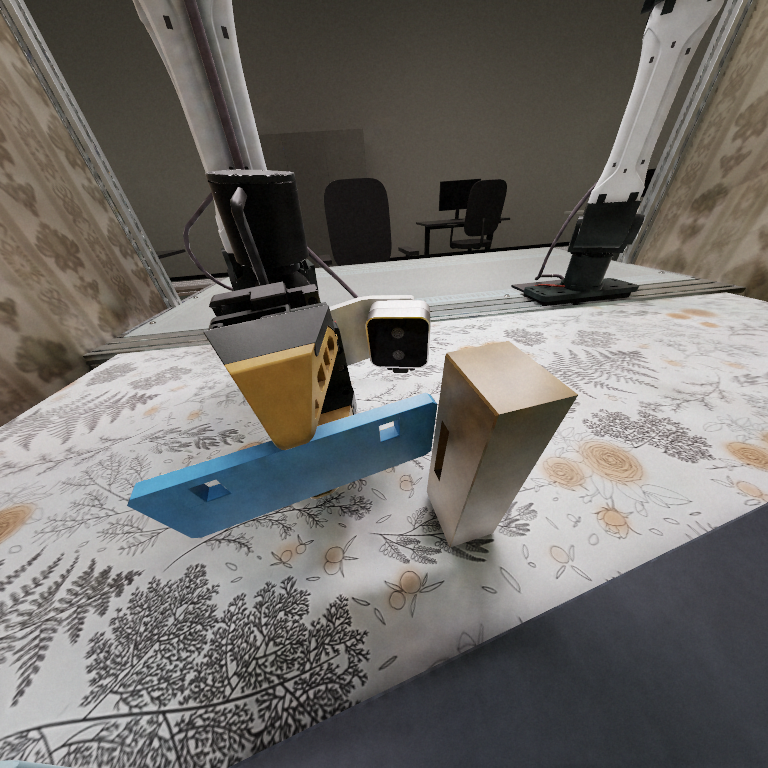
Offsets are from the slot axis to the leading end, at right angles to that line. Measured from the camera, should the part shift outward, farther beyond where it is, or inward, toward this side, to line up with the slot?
Outward
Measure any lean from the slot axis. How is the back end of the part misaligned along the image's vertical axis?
Tilted down
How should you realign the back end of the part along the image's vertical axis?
Tilt it up
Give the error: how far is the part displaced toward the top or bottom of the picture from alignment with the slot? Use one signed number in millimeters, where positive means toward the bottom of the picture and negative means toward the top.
-15.5 mm
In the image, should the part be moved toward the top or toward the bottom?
Bottom
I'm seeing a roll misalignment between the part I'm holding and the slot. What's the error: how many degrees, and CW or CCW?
4° CW
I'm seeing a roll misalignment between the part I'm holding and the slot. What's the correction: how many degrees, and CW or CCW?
4° CCW
